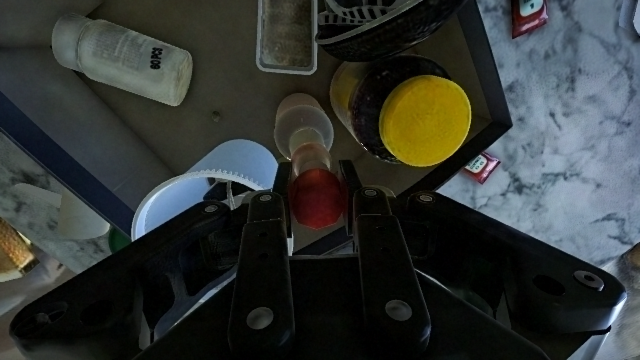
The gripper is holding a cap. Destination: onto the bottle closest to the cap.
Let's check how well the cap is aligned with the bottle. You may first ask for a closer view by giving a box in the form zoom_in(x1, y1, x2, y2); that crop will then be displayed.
zoom_in(260, 120, 370, 230)
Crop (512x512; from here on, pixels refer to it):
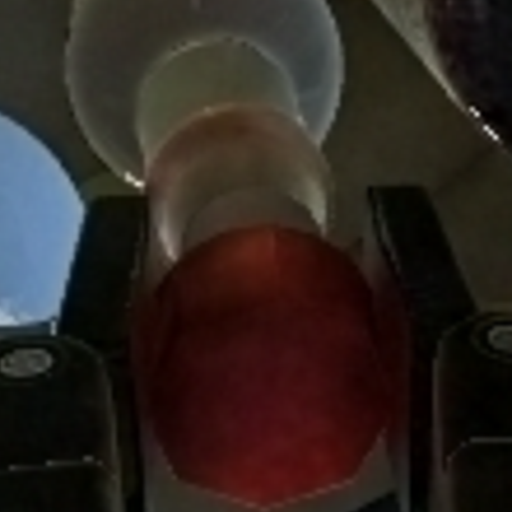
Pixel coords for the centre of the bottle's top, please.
[252, 256]
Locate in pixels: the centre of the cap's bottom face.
[262, 328]
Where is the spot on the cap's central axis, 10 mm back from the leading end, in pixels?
[267, 382]
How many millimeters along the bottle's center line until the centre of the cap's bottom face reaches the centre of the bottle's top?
25.6 mm
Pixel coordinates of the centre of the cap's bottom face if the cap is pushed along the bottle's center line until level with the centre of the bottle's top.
[242, 239]
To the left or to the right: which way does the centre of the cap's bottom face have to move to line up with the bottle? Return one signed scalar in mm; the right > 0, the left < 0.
+0.8
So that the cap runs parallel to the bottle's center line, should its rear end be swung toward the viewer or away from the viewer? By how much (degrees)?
Toward, 6°
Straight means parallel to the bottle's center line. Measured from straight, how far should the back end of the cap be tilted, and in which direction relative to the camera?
6°, toward the camera
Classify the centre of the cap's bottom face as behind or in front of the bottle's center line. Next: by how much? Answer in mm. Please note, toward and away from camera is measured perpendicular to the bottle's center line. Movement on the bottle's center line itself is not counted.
In front, 2.5 mm
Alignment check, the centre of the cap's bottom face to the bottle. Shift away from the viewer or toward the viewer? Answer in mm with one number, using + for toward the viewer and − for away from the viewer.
-2.5
